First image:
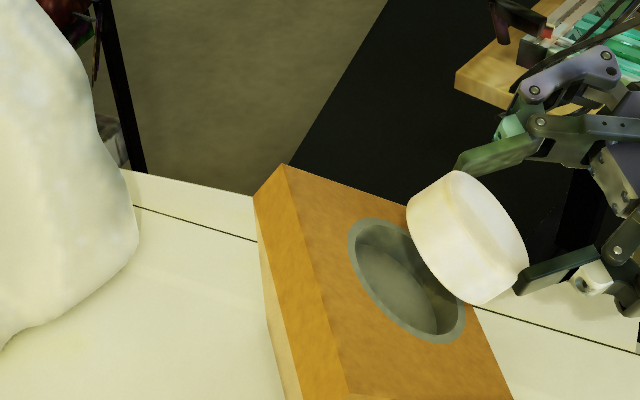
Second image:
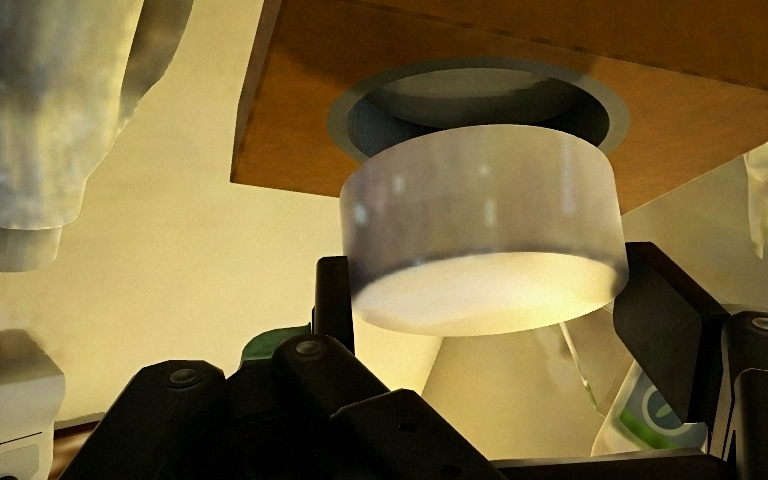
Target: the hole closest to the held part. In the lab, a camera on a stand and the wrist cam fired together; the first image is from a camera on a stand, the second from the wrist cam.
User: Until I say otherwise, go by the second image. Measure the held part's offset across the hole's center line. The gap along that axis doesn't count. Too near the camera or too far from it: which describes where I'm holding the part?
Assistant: Too near the camera.
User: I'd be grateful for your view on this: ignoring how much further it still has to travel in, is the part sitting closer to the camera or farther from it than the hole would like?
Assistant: closer
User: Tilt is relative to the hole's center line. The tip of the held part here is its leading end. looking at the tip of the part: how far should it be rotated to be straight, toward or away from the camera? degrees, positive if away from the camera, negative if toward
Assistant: -5°
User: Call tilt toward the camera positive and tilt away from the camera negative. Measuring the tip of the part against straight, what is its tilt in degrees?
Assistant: -5°
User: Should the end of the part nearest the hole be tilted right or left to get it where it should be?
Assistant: right
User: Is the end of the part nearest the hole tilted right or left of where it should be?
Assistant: left
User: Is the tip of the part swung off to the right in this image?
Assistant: No.
